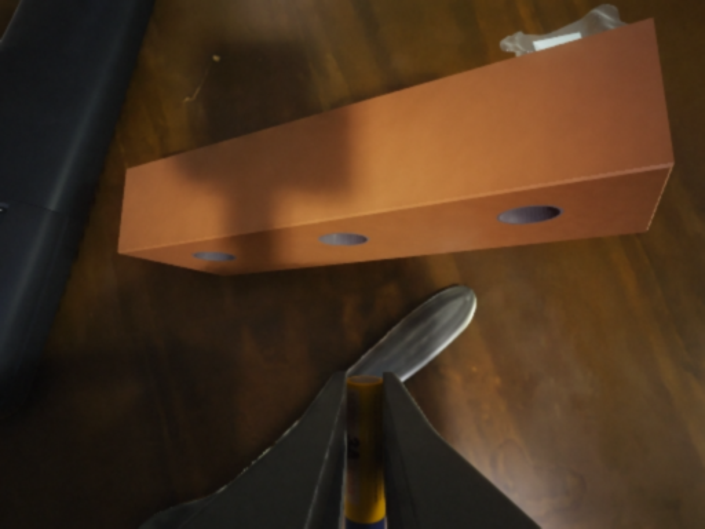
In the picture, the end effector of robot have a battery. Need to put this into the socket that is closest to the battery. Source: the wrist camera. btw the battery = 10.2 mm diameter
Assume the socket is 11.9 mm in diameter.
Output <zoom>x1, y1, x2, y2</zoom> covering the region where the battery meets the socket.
<zoom>130, 89, 570, 529</zoom>
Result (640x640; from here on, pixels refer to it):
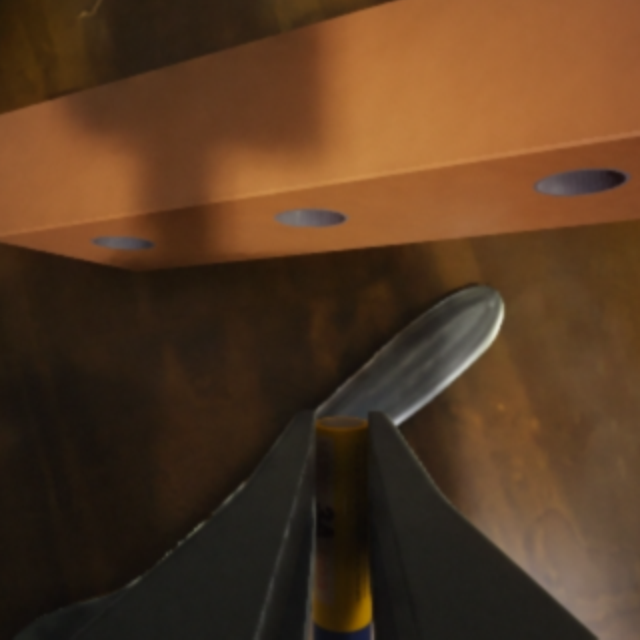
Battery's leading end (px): [341, 422]
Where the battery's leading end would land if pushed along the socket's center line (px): [341, 225]
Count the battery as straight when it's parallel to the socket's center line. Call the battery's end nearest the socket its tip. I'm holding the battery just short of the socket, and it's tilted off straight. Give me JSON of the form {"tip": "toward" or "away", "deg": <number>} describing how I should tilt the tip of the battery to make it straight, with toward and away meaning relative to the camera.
{"tip": "away", "deg": 10}
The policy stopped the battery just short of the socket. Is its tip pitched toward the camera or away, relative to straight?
Its tip is pitched toward the camera.
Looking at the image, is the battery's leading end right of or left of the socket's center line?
Right
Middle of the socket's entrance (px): [311, 218]
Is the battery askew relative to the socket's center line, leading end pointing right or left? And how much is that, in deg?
0 deg
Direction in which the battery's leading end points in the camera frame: [0.00, -1.00, 0.02]
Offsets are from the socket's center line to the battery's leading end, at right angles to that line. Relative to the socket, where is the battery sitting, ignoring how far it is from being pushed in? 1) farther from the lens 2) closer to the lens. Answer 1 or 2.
1
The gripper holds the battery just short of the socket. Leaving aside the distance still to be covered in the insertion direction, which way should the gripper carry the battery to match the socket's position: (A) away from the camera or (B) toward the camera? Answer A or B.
B
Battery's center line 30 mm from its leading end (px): [341, 596]
